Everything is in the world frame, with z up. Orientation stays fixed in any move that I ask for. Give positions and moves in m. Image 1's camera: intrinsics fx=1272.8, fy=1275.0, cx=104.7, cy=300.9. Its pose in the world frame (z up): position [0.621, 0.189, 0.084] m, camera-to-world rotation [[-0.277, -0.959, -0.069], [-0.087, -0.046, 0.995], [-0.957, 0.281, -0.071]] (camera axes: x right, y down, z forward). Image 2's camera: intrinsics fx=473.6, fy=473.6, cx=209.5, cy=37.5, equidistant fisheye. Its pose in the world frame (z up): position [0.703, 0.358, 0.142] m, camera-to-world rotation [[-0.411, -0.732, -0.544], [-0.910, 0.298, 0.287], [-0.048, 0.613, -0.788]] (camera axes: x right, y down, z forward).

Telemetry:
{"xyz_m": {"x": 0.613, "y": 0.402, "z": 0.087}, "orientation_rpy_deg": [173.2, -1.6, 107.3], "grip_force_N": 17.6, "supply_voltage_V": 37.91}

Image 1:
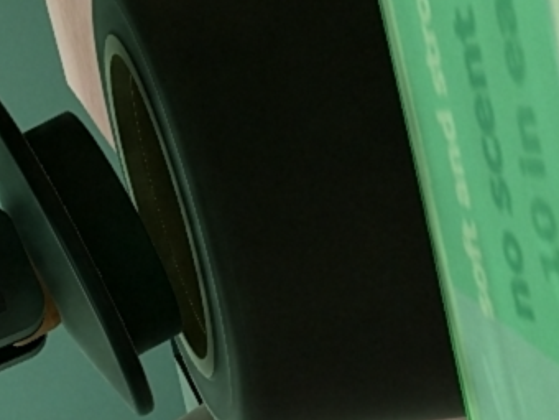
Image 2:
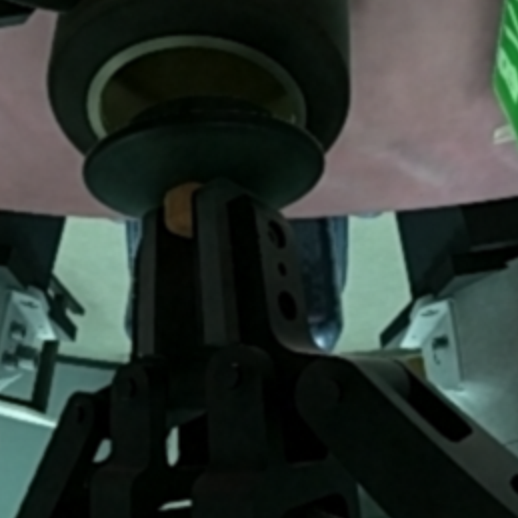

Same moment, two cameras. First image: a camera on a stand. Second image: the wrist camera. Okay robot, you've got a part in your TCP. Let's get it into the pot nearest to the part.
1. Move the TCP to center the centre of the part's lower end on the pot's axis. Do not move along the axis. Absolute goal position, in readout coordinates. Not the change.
{"x": 0.614, "y": 0.404, "z": 0.087}
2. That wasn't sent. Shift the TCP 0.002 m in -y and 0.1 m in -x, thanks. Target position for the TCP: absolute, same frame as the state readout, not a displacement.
{"x": 0.513, "y": 0.400, "z": 0.087}
